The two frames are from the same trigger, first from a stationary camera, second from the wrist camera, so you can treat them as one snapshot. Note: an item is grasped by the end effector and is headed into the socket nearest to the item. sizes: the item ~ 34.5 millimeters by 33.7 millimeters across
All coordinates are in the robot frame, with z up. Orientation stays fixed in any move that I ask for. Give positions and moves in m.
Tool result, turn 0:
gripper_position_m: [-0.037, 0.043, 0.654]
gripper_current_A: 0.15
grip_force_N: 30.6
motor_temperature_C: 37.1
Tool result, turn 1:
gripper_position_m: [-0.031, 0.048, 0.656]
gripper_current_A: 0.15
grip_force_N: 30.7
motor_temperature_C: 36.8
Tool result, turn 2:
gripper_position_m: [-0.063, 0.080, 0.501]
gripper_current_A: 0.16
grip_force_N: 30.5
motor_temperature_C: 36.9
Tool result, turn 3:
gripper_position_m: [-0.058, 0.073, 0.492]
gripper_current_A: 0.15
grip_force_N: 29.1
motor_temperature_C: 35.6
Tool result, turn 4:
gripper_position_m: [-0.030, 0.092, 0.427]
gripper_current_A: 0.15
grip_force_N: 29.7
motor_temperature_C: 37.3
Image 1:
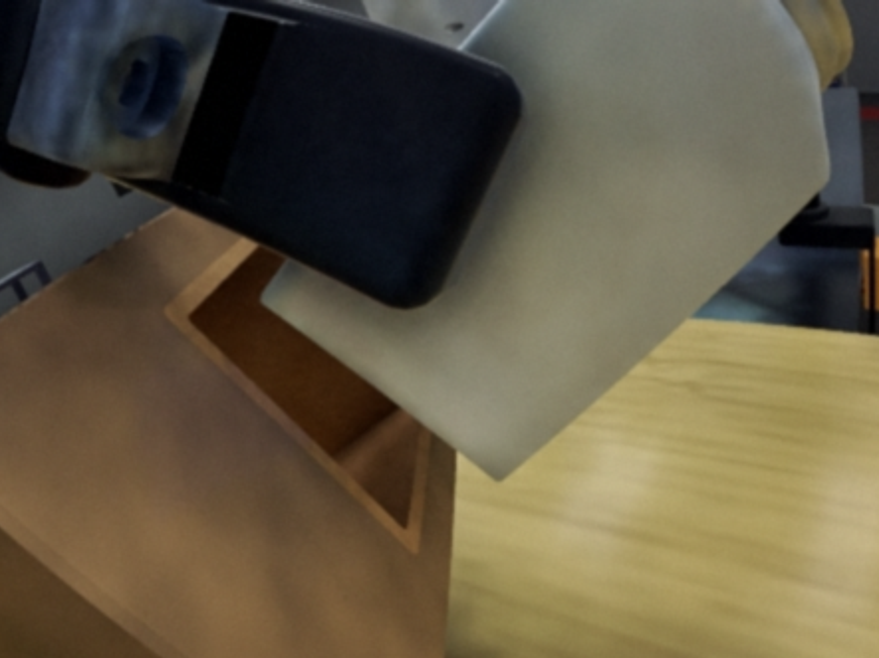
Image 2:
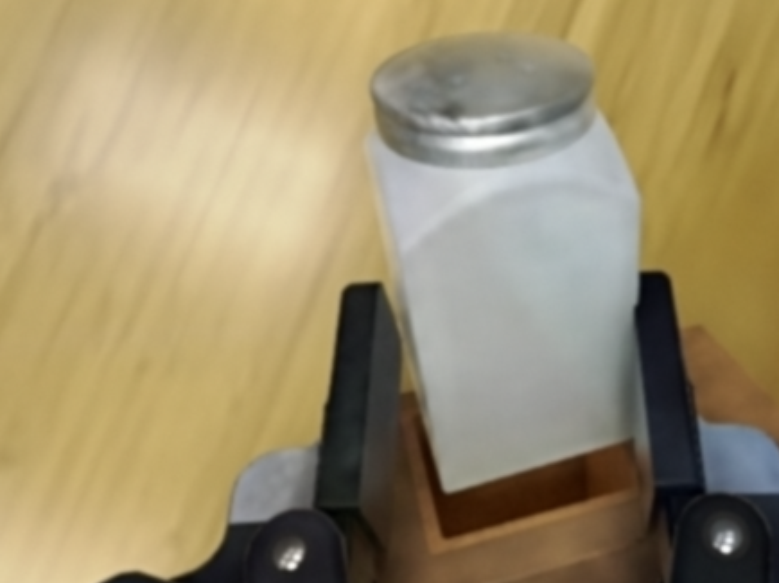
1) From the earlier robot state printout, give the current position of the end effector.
[-0.030, 0.092, 0.427]
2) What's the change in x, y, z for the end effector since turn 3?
[0.028, 0.019, -0.065]
